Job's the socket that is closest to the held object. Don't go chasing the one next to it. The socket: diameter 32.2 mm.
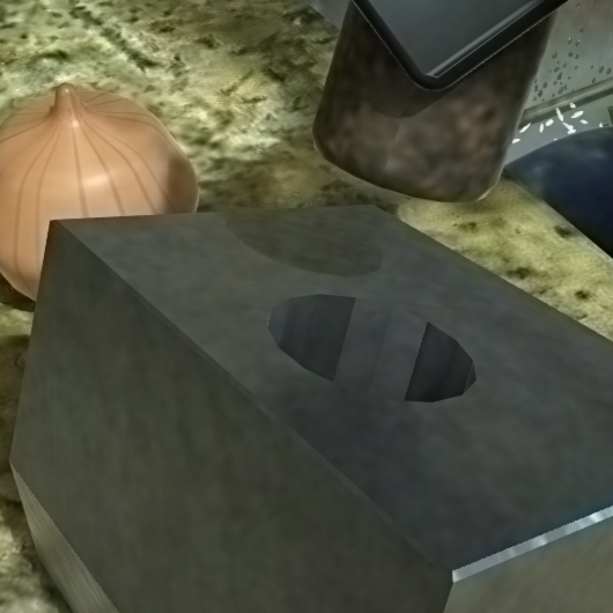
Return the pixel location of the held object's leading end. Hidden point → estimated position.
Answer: (397, 175)

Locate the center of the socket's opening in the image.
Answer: (371, 343)

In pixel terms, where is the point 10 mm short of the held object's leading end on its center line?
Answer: (416, 114)

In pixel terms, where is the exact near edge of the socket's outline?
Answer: (359, 392)

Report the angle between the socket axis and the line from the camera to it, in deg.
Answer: 65.5°

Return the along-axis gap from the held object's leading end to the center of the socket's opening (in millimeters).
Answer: 24 mm

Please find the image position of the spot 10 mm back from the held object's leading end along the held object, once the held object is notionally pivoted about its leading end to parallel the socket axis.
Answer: (413, 114)

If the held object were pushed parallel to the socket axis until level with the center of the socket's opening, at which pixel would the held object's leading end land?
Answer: (359, 311)

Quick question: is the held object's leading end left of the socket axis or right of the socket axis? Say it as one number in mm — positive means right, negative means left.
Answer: -3

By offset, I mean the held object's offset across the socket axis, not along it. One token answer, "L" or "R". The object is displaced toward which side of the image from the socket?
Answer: L

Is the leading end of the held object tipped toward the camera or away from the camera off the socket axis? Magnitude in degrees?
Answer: toward, 1.5°

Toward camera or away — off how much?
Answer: 11 mm away from the camera.

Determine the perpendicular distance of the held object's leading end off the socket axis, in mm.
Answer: 11 mm
